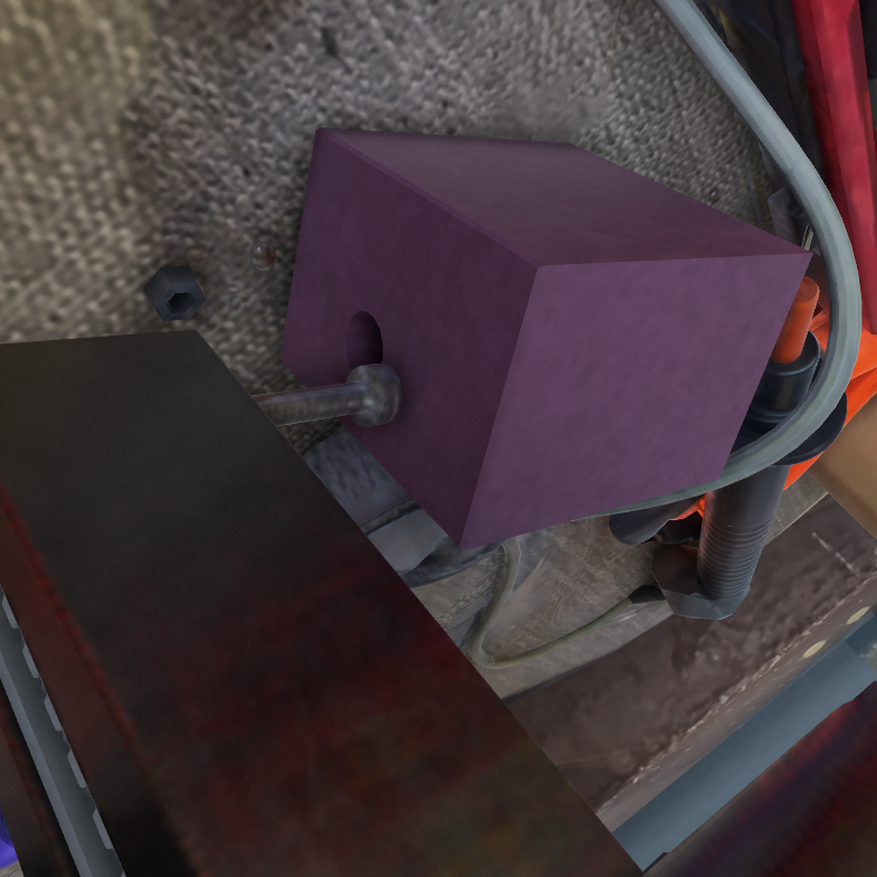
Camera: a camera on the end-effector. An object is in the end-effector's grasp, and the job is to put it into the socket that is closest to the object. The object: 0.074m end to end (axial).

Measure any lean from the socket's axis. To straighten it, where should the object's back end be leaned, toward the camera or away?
It should be leaned away from the camera.
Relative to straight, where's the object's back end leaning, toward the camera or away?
It's leaning toward the camera.
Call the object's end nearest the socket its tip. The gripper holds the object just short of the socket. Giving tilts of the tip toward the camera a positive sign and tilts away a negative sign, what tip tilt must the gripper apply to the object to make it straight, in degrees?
+8°
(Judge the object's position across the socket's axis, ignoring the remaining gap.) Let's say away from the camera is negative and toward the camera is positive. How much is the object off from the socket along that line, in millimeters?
+4.9 mm
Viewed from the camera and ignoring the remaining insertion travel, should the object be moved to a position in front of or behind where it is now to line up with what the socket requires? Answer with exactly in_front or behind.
behind
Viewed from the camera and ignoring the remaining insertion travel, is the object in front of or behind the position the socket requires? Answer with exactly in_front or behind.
in_front
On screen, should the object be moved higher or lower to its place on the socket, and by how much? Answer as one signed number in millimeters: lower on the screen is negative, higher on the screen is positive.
+5.7 mm
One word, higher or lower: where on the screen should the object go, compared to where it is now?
higher
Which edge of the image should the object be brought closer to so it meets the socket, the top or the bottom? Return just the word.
top
